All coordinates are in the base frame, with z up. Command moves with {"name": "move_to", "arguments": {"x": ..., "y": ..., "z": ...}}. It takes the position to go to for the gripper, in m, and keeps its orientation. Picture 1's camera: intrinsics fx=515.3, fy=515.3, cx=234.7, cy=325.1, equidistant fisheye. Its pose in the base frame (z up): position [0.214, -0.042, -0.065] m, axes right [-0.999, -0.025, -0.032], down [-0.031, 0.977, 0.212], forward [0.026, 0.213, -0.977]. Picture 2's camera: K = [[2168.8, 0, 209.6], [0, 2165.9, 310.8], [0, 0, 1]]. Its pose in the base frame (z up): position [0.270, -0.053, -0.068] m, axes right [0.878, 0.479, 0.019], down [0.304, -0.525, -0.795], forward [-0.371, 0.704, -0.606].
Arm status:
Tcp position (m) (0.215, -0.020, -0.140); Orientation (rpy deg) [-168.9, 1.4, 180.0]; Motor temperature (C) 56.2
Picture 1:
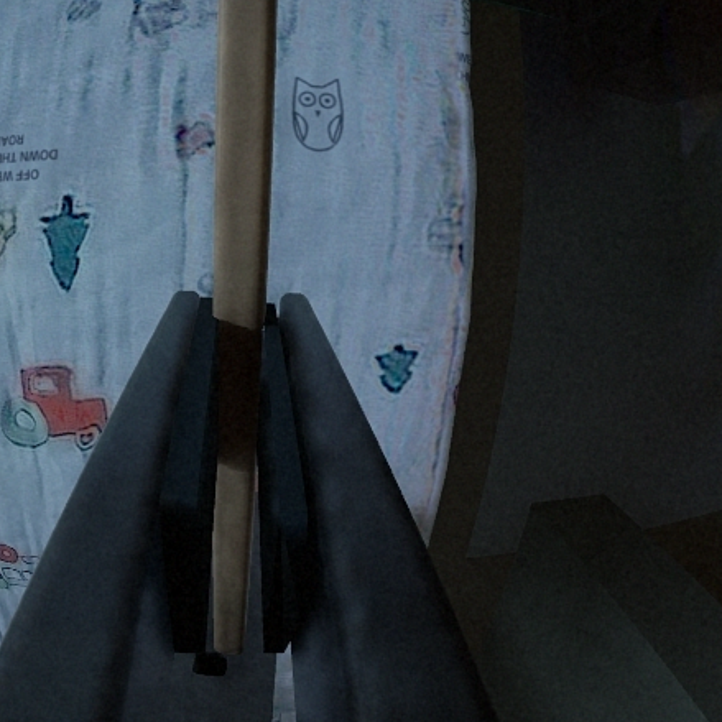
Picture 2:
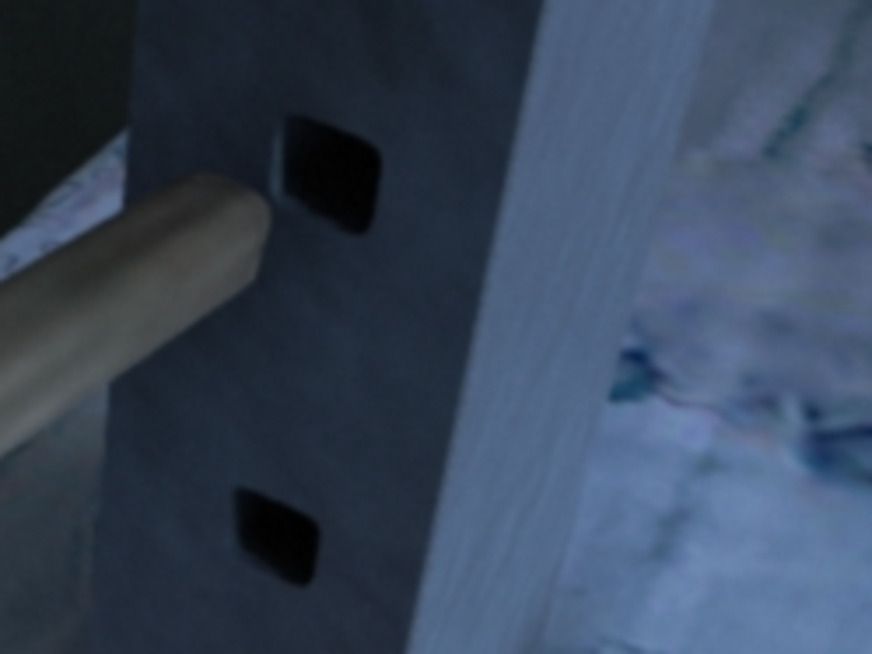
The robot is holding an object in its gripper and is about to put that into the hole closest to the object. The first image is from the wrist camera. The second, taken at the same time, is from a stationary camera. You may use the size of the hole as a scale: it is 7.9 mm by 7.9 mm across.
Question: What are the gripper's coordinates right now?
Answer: (0.215, -0.020, -0.140)
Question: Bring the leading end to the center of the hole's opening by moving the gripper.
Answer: {"name": "move_to", "arguments": {"x": 0.219, "y": -0.015, "z": -0.138}}
